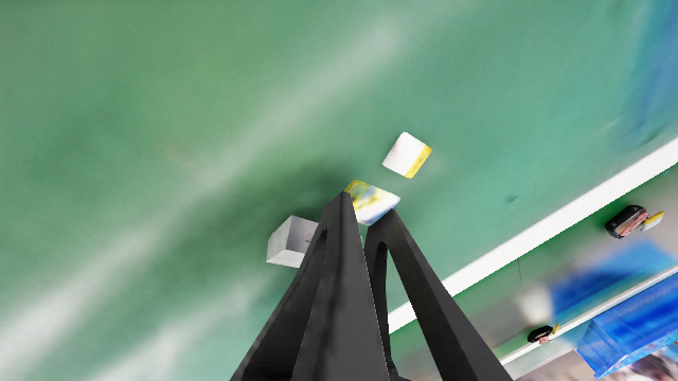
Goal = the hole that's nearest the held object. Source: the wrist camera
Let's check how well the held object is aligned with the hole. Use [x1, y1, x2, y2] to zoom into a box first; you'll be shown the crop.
[260, 130, 400, 270]
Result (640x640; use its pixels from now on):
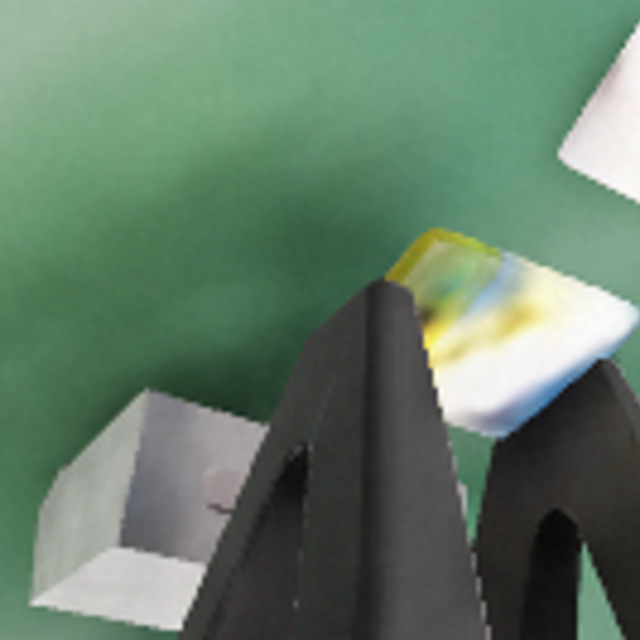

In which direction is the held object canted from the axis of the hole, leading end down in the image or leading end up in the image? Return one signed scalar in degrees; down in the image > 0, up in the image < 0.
11

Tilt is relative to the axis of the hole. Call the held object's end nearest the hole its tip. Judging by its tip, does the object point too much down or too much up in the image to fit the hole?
down

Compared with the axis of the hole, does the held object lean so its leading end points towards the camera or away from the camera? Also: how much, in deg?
towards, 6°

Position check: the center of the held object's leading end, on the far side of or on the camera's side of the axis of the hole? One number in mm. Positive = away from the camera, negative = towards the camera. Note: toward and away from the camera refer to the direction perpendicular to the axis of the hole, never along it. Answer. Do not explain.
4.4
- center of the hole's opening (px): (303, 510)
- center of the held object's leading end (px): (412, 406)
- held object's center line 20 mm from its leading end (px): (531, 286)
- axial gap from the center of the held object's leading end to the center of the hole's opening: 20.5 mm
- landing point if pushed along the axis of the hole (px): (315, 463)
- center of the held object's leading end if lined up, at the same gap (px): (402, 458)
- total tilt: 13°
